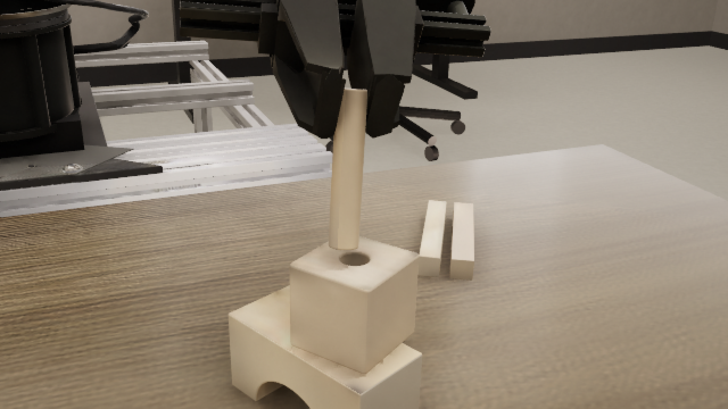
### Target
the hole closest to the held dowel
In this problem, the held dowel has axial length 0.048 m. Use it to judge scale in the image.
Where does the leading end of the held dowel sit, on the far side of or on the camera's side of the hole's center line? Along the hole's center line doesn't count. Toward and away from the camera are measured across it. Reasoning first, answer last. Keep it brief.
Bottom at [343, 247], hole at [354, 258]
Gap along the axis ≈ 5.6 mm
Pushed straight in, it lands at [343, 263]
Its miss has a component of 5.4 px towards the camera
Scale that way ≈ 1.5 px/mm
Offset = 5.4 / 1.5 = 3.6 mm
Final answer: camera's side

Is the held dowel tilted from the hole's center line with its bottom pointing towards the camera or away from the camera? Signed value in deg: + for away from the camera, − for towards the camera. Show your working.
If it were straight, the held dowel would be seen about 64° from end-on
It's seen about 77° from end-on
Its top leans 77 - 64 = 13° away from the camera, so its bottom points towards the camera
Final answer: -13

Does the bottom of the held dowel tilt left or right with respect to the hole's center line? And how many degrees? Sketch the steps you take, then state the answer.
Bottom at [343, 247]
30 mm back along its center line: [348, 148]
If it were straight, that would be at [344, 153]
The difference has a component of 3.9 px right
At about 3.42 px/mm, that's 3.9 / 3.42 = 1.1 mm
Its top leans asin(1.1 / 30) = 2° that way, so its bottom points left
Final answer: left, 2°

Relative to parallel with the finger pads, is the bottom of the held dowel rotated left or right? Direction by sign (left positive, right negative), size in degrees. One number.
0

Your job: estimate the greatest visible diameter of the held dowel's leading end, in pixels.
31 px

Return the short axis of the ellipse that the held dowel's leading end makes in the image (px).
7 px

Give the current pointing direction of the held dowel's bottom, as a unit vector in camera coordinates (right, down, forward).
[-0.06, 0.98, 0.17]

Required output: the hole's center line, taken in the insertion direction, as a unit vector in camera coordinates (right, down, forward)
[-0.02, 0.92, 0.39]
